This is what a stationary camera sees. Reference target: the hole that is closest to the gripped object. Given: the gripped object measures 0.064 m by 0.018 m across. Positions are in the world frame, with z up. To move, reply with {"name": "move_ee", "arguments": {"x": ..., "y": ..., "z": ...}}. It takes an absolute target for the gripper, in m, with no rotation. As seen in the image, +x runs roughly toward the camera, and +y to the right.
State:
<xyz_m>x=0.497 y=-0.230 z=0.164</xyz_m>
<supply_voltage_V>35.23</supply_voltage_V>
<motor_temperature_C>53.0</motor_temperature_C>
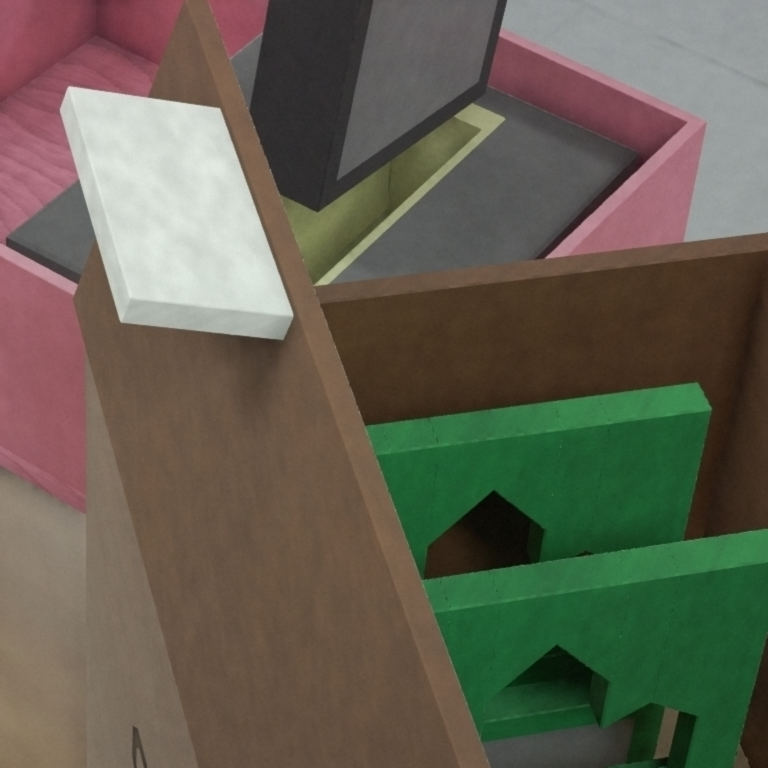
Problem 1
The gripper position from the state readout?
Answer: x=0.497 y=-0.230 z=0.164
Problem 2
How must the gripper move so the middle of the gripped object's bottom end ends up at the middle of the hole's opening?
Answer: {"name": "move_ee", "arguments": {"x": 0.499, "y": -0.233, "z": 0.151}}
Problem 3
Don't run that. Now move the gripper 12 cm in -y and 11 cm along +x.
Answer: {"name": "move_ee", "arguments": {"x": 0.607, "y": -0.350, "z": 0.164}}
